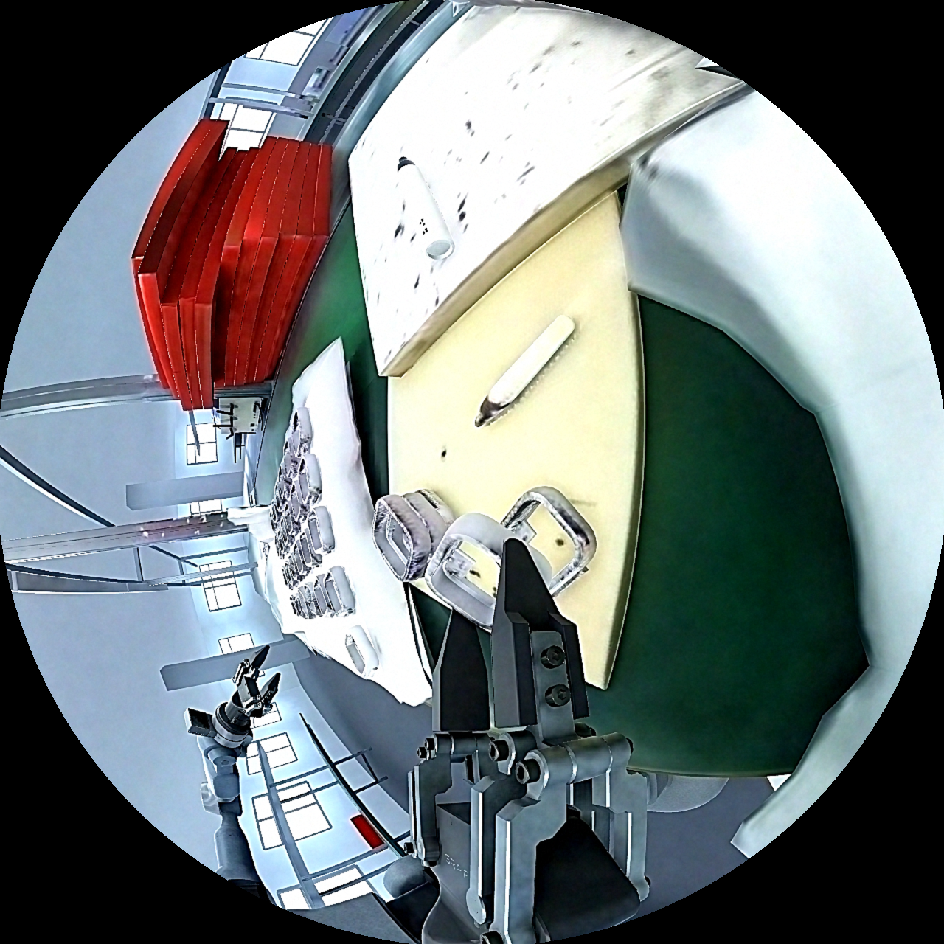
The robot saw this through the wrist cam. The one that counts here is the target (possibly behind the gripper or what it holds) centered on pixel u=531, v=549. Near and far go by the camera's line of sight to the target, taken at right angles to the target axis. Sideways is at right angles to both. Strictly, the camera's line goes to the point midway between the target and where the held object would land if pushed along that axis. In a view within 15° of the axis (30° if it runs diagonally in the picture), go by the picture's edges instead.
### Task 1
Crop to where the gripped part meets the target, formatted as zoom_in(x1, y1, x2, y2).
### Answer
zoom_in(390, 430, 630, 670)
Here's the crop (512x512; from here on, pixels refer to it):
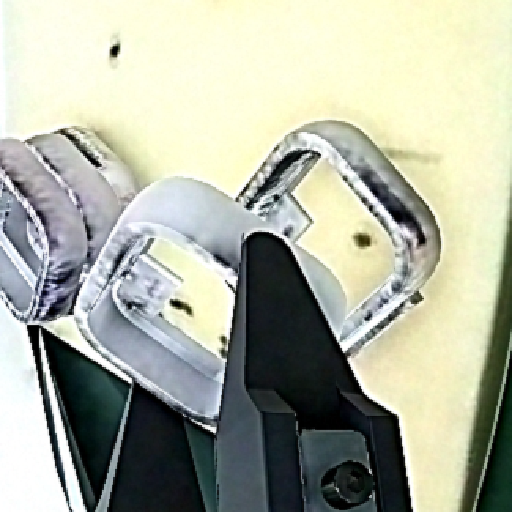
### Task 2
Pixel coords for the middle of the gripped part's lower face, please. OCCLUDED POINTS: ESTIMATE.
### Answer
[212, 296]
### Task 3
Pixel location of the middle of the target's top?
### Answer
[301, 254]
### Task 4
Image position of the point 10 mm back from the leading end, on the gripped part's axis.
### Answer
[187, 332]
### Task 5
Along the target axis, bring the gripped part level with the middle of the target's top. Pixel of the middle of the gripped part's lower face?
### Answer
[295, 260]
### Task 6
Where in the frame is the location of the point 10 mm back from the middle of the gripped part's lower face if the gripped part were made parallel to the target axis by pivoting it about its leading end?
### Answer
[173, 312]
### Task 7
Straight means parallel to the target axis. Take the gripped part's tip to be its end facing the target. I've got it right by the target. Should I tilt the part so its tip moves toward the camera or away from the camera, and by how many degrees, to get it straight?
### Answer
Tip toward the camera, 2°
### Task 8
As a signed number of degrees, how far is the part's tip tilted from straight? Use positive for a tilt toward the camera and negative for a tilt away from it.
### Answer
-2°
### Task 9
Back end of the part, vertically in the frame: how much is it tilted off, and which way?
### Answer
26°, down
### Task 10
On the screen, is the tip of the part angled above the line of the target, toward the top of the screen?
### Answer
Yes
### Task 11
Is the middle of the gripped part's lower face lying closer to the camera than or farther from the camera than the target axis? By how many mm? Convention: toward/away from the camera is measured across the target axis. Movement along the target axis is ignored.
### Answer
2.1 mm farther
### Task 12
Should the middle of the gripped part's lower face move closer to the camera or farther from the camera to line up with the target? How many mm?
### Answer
2.1 mm closer
